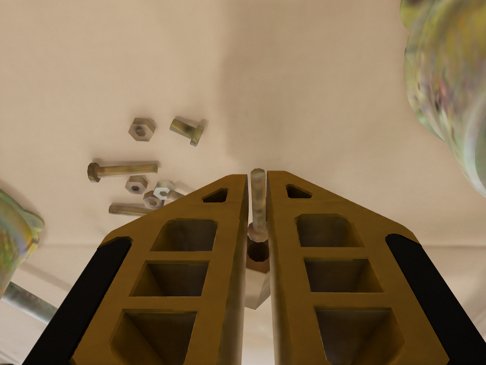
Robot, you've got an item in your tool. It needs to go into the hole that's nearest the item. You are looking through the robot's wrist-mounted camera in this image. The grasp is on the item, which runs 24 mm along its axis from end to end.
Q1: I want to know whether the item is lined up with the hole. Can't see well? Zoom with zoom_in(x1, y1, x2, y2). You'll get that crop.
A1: zoom_in(170, 110, 380, 320)
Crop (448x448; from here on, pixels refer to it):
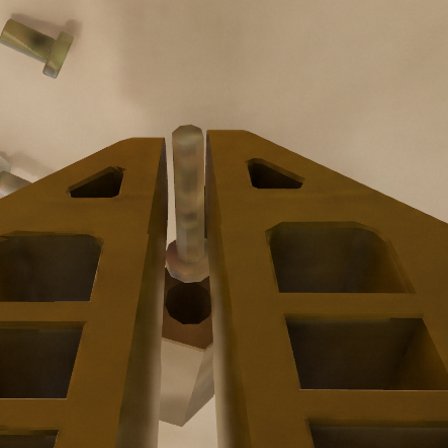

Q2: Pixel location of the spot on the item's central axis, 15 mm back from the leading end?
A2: (189, 184)

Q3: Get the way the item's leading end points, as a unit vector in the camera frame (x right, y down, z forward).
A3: [0.04, 0.74, 0.67]

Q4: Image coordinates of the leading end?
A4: (190, 263)

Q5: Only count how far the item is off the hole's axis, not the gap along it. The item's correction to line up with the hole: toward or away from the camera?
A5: Away

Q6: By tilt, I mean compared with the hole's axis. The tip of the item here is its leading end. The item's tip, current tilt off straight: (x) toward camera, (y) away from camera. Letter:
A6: x

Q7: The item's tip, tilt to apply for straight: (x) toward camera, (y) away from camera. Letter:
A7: y

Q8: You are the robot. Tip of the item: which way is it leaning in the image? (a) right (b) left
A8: a

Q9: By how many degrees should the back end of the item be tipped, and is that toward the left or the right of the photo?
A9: 9°, toward the right.

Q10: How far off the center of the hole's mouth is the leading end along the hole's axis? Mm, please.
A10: 17.4 mm

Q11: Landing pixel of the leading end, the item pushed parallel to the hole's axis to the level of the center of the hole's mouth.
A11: (176, 327)

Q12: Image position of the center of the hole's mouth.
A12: (188, 302)

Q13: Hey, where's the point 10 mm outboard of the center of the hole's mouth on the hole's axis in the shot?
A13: (197, 267)

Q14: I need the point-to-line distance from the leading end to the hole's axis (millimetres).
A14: 4.9
